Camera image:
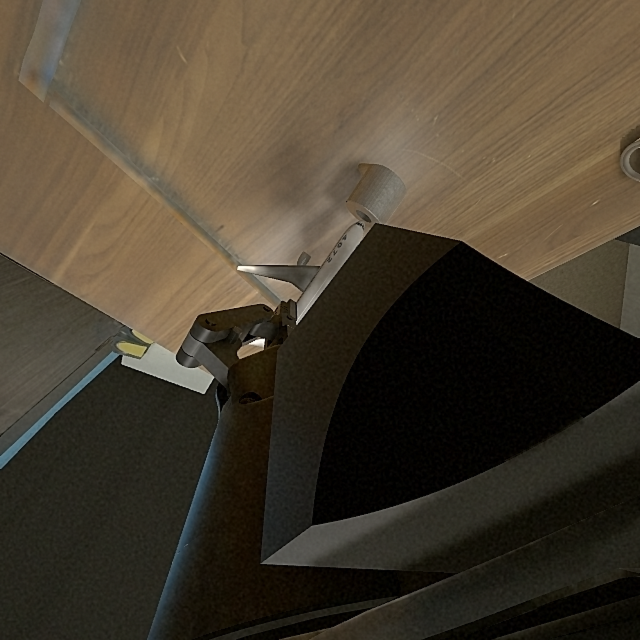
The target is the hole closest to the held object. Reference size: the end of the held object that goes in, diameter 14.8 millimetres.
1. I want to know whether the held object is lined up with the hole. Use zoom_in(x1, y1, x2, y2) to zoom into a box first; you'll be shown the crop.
zoom_in(320, 190, 420, 290)
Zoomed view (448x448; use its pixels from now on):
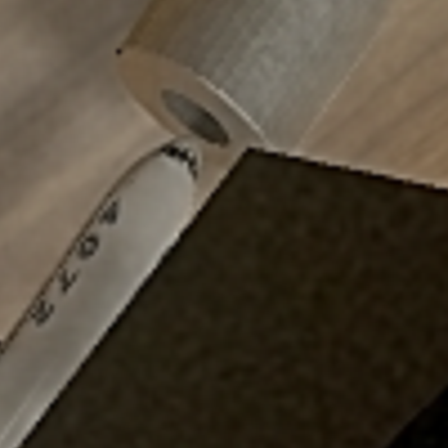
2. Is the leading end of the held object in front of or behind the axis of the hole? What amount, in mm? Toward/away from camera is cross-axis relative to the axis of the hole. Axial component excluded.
Can't tell exactly from this view: somewhere between 8.0 mm in front and 4.0 mm behind. I'd look again from closer, or from another side.
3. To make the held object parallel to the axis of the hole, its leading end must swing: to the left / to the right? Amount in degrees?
0°
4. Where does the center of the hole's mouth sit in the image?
[195, 118]
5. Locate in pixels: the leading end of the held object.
[194, 138]
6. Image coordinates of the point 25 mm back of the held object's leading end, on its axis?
[116, 251]
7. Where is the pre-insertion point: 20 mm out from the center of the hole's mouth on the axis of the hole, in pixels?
[131, 211]
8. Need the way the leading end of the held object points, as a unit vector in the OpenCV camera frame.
[0.57, -0.80, -0.16]
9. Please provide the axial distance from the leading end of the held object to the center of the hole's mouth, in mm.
2.7
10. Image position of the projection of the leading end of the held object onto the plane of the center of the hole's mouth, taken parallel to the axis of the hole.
[203, 125]
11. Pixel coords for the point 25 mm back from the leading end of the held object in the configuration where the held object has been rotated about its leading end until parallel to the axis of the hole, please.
[115, 252]
